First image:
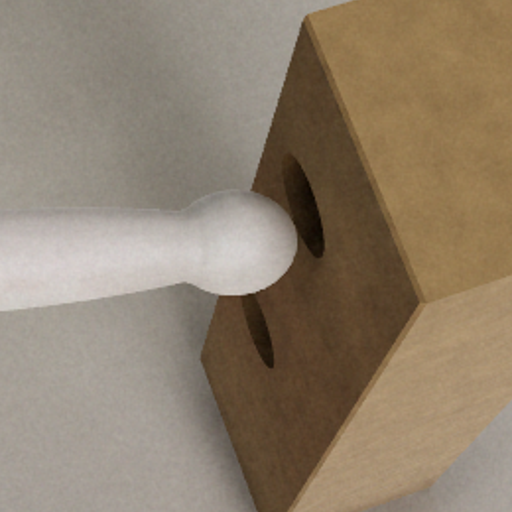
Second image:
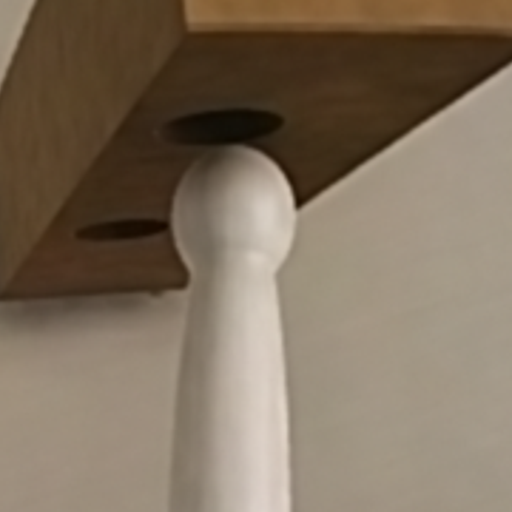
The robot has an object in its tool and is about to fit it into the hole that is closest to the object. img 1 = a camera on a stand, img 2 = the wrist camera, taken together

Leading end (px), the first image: [294, 238]
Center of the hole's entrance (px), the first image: [302, 205]
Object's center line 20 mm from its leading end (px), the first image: [162, 247]
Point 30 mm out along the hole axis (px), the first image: [104, 268]
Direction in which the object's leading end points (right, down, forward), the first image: [0.94, -0.06, 0.34]
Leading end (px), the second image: [234, 150]
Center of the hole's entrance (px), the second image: [219, 127]
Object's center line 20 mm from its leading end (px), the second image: [231, 297]
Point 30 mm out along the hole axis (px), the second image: [244, 368]
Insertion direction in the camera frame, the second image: [-0.10, -0.99, 0.01]
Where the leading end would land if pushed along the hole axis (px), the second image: [233, 137]
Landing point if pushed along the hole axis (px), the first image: [306, 234]
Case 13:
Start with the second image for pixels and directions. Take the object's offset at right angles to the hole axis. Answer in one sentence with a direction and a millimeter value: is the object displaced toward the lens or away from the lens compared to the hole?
It is displaced 5.1 mm away from the lens.
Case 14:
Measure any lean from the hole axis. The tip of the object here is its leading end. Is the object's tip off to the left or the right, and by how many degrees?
The right, 6°
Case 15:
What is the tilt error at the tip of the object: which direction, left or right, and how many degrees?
Right, 6°
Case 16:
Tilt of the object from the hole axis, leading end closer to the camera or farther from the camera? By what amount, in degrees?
14° farther
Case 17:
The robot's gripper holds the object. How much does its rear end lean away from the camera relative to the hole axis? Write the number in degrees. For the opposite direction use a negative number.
-14
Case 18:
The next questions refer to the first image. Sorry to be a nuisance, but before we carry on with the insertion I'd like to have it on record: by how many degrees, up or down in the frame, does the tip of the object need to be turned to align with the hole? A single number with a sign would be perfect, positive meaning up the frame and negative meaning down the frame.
+13°
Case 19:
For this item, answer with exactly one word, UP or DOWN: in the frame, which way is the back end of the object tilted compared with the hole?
UP
